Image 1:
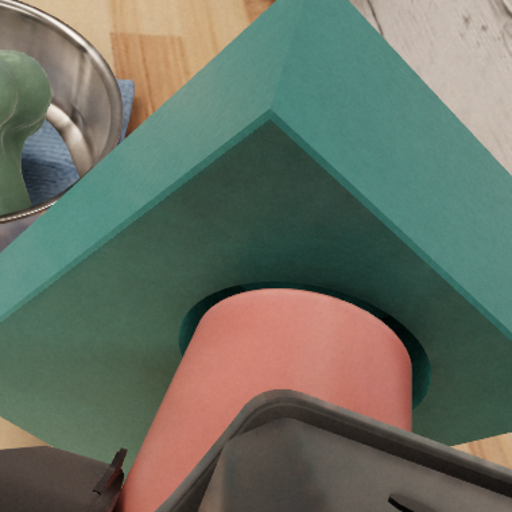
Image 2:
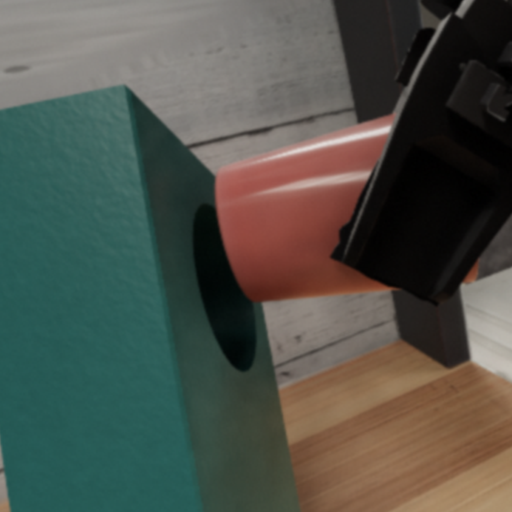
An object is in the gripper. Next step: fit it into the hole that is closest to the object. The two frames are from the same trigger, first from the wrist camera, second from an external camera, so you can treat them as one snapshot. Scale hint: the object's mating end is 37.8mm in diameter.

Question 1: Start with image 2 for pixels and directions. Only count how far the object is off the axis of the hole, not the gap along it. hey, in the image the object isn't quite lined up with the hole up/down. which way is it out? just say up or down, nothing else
up
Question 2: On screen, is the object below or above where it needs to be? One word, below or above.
above
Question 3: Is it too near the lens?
Yes
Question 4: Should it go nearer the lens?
No
